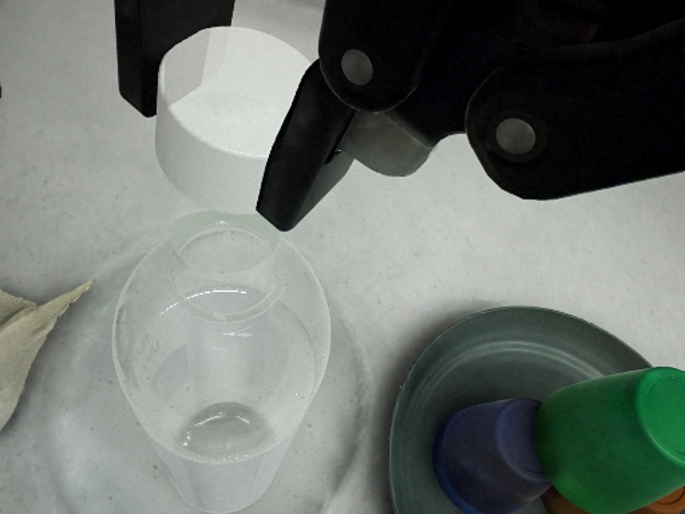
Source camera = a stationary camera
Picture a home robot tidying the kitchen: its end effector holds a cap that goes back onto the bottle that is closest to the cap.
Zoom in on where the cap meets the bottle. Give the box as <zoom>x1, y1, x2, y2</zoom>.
<zoom>10, 0, 400, 390</zoom>
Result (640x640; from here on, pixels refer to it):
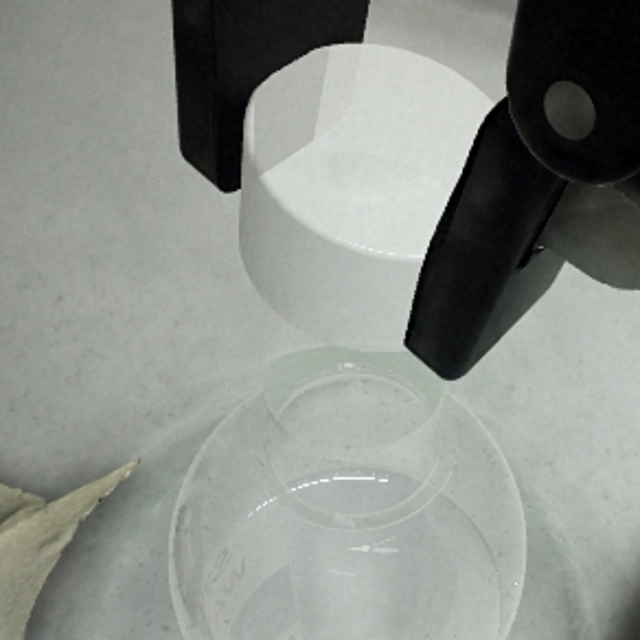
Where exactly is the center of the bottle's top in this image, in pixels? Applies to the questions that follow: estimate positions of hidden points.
(355, 430)
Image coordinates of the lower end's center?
(368, 246)
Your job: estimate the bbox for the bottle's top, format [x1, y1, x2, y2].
[246, 344, 458, 525]
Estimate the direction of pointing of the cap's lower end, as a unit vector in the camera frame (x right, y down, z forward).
[-0.31, 0.45, 0.84]
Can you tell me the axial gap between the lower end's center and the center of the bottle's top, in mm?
42
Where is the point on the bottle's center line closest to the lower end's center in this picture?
(357, 257)
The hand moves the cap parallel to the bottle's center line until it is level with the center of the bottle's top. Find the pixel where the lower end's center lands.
(363, 421)
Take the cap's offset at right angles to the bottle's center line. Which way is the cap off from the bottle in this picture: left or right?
right
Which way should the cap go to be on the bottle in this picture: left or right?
left
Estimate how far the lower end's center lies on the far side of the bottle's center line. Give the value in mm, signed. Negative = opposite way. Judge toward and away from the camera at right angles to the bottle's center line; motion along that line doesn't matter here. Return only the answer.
2
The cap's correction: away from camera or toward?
Toward the camera.
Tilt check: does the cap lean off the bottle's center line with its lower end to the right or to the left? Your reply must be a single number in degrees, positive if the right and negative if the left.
-7
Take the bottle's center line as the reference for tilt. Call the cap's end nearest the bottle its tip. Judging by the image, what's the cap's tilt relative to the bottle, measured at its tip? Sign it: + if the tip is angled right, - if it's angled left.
-7°
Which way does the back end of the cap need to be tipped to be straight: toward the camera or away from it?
The back end needs to be tipped away from the camera.
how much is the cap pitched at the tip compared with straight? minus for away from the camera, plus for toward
-3°
